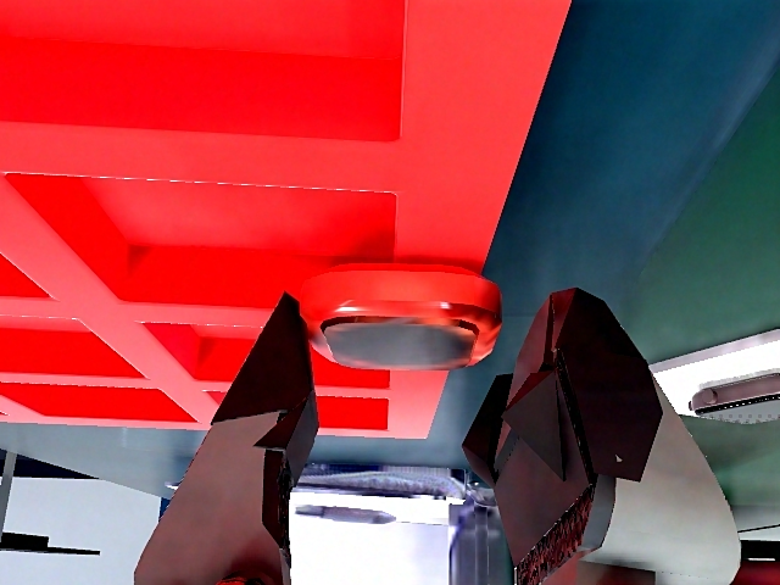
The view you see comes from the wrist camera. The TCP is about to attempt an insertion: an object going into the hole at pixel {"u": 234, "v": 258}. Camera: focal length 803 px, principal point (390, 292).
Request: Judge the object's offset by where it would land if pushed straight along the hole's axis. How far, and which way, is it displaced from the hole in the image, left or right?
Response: 28.3 mm right

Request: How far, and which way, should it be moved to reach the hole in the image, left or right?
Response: 28.3 mm left

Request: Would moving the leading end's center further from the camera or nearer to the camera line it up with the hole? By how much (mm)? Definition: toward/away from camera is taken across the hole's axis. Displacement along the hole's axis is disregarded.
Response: 9.9 mm nearer

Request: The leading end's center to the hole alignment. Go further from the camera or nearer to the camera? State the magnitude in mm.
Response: 9.9 mm nearer

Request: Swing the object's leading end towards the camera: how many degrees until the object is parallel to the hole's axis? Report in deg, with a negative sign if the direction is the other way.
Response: -1
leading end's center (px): (402, 296)
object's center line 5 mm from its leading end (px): (401, 324)
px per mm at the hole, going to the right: 6.3
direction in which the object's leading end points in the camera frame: [0.03, -0.95, 0.31]
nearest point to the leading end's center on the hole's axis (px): (233, 264)
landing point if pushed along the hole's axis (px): (402, 290)
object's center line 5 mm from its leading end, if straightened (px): (401, 323)
